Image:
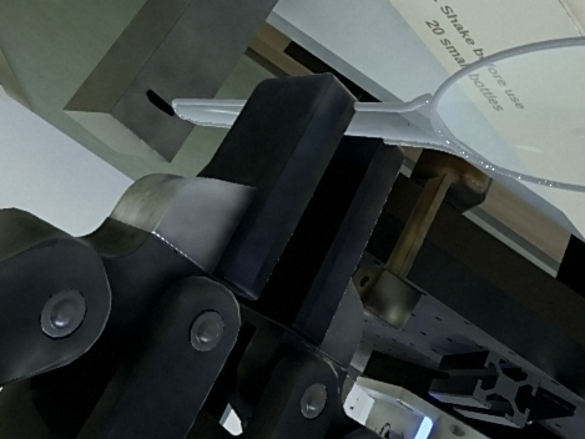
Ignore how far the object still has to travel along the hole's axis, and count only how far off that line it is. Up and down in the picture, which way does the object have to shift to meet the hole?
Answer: Up
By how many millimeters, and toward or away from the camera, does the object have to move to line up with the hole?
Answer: 3.0 mm away from the camera.
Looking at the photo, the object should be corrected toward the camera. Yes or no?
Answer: No
